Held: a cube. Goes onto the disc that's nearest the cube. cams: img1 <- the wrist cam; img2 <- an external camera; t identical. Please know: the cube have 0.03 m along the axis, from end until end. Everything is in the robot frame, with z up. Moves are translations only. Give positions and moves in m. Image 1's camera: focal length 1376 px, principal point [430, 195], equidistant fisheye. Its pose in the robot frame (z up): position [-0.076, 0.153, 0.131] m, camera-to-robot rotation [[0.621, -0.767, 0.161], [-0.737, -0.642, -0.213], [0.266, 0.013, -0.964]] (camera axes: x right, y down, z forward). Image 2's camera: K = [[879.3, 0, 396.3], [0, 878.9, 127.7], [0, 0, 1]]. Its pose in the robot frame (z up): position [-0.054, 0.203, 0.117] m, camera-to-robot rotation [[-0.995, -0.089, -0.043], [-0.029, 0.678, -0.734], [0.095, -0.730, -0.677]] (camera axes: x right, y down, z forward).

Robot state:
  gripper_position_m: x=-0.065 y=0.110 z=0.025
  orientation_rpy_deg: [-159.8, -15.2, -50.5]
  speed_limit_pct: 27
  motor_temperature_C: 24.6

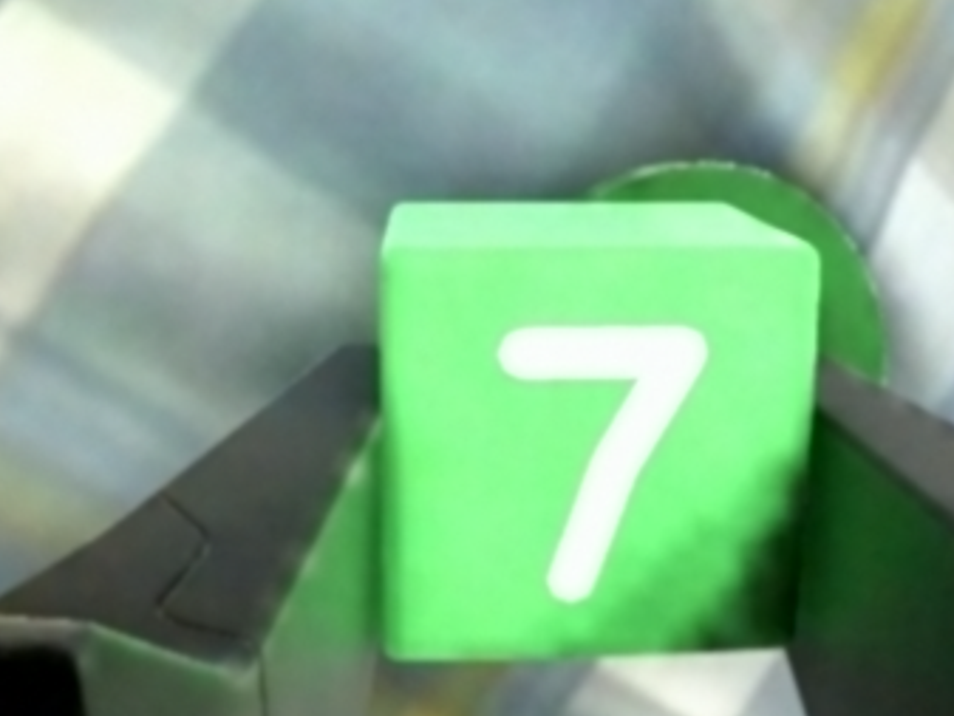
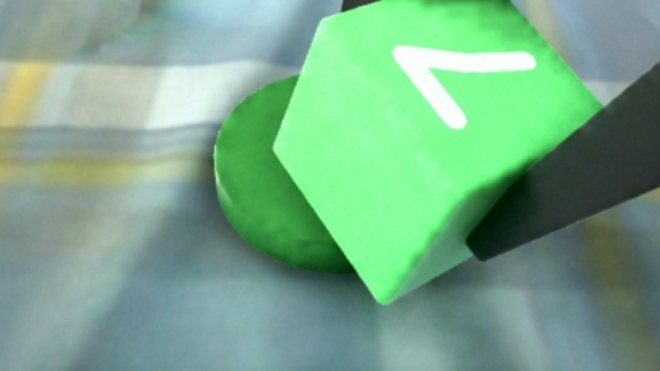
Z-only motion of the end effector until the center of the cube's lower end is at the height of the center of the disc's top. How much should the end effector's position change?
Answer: x=0.000 y=0.000 z=-0.009
